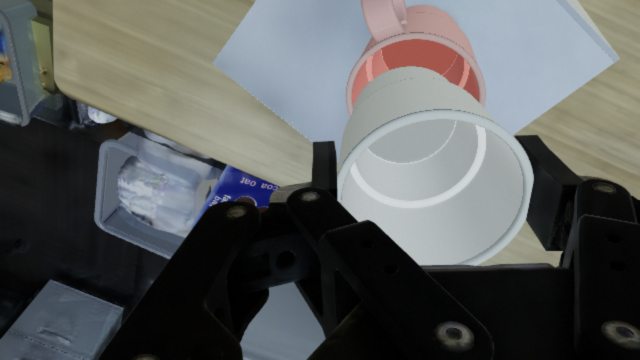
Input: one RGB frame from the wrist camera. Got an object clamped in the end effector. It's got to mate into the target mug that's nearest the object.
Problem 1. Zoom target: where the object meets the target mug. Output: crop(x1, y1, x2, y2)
crop(220, 0, 500, 280)
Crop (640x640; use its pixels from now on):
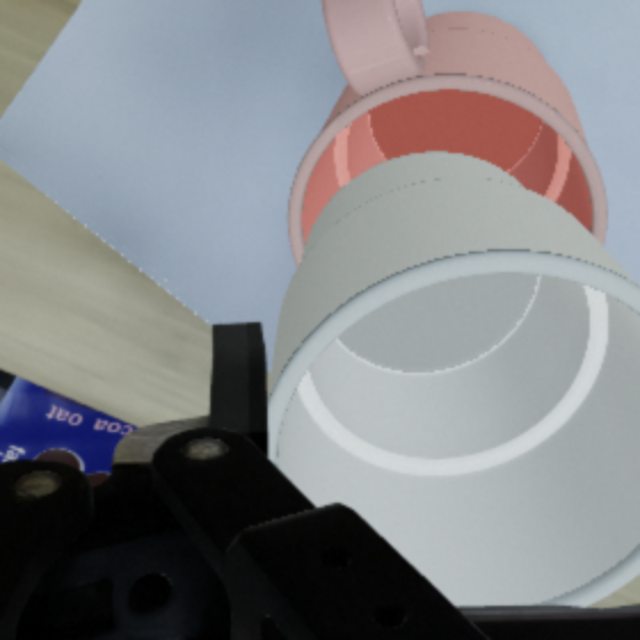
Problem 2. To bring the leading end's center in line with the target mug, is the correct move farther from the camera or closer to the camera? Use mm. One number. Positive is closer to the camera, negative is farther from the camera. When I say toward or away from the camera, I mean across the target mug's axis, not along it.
1
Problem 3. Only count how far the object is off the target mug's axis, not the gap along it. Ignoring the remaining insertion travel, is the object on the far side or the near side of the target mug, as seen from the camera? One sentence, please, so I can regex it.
It is on the far side.
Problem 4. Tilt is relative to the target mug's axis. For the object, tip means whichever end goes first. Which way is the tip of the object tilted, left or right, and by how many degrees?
Left, 10 degrees
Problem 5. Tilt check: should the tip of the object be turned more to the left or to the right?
right
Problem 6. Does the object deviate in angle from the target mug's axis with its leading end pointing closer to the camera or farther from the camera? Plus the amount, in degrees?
Farther, 6°
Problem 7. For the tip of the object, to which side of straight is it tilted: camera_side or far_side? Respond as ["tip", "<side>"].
["tip", "far_side"]
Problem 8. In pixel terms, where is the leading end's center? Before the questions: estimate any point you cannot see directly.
(424, 270)
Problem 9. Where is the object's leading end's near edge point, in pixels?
(435, 148)
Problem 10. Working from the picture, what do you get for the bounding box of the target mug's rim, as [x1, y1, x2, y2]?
[300, 90, 592, 350]
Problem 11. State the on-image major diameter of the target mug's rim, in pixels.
292 px
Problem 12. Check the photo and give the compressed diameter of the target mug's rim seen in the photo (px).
258 px
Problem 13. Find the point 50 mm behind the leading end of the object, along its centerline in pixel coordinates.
(465, 405)
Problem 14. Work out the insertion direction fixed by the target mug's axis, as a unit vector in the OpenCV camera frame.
[0.20, -0.59, 0.78]
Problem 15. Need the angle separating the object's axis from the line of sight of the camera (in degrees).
25°
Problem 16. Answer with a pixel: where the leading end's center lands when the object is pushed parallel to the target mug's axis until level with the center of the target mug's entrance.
(428, 233)
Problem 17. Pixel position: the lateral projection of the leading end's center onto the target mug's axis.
(438, 267)
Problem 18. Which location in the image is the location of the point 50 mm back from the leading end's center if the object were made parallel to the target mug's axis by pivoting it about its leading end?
(404, 430)
